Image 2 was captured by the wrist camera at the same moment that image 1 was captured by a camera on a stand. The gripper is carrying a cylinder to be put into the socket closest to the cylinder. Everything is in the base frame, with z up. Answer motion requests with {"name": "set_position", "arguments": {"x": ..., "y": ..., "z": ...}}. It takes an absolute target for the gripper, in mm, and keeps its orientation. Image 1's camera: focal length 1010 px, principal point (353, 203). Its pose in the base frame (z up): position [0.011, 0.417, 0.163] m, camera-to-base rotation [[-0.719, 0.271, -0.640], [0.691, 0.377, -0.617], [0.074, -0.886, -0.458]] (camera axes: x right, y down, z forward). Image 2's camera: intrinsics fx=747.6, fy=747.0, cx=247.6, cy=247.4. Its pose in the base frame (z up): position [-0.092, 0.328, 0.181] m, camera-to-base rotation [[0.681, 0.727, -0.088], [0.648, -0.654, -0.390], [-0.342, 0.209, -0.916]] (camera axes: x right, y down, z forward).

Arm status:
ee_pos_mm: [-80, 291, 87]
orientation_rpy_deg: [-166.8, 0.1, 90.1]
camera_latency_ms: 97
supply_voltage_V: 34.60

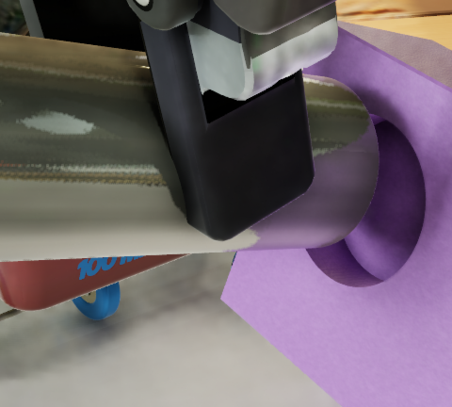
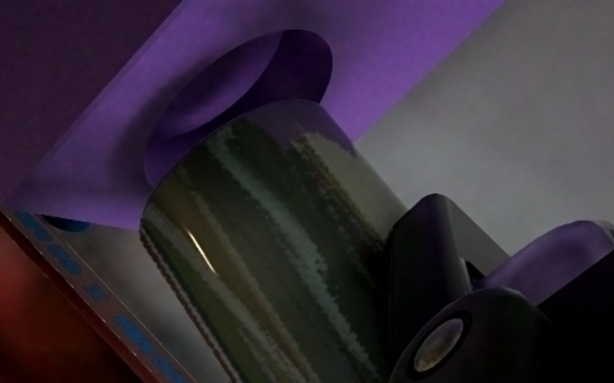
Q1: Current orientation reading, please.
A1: [-166.8, 0.1, 90.1]

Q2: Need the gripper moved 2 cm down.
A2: {"name": "set_position", "arguments": {"x": -80, "y": 291, "z": 67}}

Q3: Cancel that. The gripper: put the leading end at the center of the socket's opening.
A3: {"name": "set_position", "arguments": {"x": -87, "y": 295, "z": 79}}
